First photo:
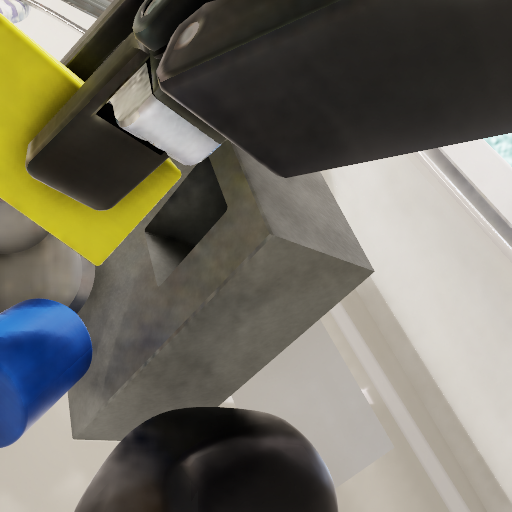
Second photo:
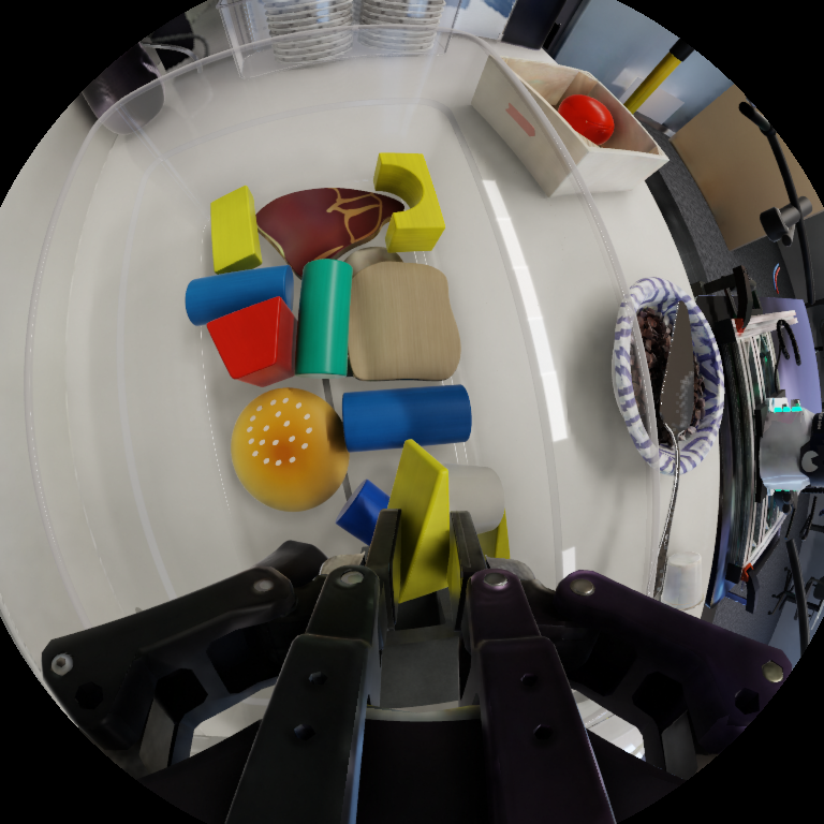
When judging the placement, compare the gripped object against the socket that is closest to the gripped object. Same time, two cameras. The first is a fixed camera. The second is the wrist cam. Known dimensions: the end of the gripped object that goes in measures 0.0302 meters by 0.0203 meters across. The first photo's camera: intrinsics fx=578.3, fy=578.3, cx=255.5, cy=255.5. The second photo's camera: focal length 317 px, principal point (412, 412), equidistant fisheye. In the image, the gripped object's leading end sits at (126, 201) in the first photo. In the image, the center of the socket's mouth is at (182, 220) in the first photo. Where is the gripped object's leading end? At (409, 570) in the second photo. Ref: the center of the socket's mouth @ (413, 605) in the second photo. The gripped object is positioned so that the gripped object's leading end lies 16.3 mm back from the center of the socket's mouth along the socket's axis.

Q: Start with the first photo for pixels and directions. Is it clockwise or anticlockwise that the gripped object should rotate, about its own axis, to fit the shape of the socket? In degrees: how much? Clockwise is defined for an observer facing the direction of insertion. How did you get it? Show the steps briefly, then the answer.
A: Across its leading end, its midline runs from (86, 245) to (168, 155)
Matched to the socket, that would run from (83, 235) to (173, 165)
So it's rolled about 16° anticlockwise
Answer: clockwise, 16°

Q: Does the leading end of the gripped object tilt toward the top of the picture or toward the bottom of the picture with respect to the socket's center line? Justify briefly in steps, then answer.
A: Leading end at (126, 201)
30 mm back along its center line: (23, 132)
If it were straight, that would be at (2, 159)
The difference has a component of 32.1 px toward the top of the picture
At about 4.8 px/mm, that's 32.1 / 4.8 = 6.7 mm
Its rear end leans asin(6.7 / 30) = 13° that way, so its leading end points toward the bottom of the picture
Answer: down

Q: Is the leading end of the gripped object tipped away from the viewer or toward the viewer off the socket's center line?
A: away

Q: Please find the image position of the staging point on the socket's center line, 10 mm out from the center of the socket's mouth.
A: (149, 209)

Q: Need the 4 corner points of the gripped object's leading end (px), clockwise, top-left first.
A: (153, 138), (184, 174), (98, 268), (75, 224)

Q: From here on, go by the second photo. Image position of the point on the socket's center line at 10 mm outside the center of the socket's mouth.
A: (410, 584)

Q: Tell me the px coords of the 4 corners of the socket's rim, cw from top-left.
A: (387, 588), (435, 582), (446, 623), (385, 631)

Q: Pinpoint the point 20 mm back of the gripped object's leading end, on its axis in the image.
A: (404, 529)

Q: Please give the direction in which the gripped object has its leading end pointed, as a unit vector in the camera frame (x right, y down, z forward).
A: [0.09, 0.96, 0.26]

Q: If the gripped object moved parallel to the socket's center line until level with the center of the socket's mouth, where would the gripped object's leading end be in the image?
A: (415, 604)

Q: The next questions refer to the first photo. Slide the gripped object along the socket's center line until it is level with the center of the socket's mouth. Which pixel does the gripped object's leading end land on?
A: (181, 219)
